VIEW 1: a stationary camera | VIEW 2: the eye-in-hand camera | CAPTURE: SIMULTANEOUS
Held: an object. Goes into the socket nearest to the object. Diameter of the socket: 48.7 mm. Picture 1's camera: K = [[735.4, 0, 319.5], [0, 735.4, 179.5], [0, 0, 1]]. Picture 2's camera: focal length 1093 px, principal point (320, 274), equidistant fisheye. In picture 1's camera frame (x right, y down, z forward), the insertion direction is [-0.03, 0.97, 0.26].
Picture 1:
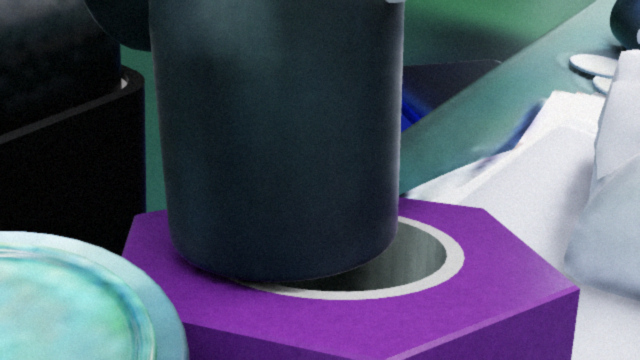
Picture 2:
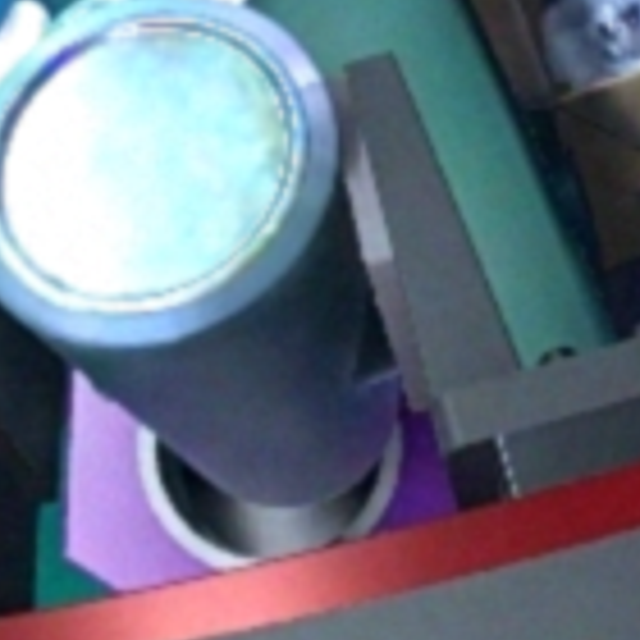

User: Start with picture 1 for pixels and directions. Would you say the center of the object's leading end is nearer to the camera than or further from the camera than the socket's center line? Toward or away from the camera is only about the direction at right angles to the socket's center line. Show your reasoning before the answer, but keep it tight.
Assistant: Leading end at (284, 230), socket at (332, 245)
Gap along the axis ≈ 4.1 mm
Pushed straight in, it lands at (284, 248)
Its miss has a component of 4.1 px nearer to the camera
Scale that way ≈ 1.62 px/mm
Offset = 4.1 / 1.62 = 2.5 mm
=> nearer

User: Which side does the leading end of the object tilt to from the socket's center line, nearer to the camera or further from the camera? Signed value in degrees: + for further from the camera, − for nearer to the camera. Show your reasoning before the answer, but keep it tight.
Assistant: Leading end at (284, 230)
30 mm back along its center line: (279, 92)
If it were straight, that would be at (286, 88)
The difference has a component of 2.7 px nearer to the camera
At about 0.74 px/mm, that's 2.7 / 0.74 = 3.6 mm
Its tail end leans asin(3.6 / 30) = 7° that way, so its leading end points further from the camera
=> 7

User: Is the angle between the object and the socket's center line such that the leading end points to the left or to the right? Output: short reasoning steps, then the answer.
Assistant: Leading end at (284, 230)
30 mm back along its center line: (279, 92)
If it were straight, that would be at (286, 88)
The difference has a component of 6.1 px to the left
At about 5.06 px/mm, that's 6.1 / 5.06 = 1.2 mm
Its tail end leans asin(1.2 / 30) = 2° that way, so its leading end points to the right
=> right
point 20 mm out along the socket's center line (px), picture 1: (335, 155)
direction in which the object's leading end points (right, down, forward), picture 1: [0.01, 0.93, 0.38]
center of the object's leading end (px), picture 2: (287, 397)
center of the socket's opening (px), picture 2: (267, 445)
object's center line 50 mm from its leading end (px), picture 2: (239, 320)
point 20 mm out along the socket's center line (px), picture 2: (256, 434)
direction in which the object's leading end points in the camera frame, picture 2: [0.13, 0.36, 0.92]
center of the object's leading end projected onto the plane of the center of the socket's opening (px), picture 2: (288, 400)
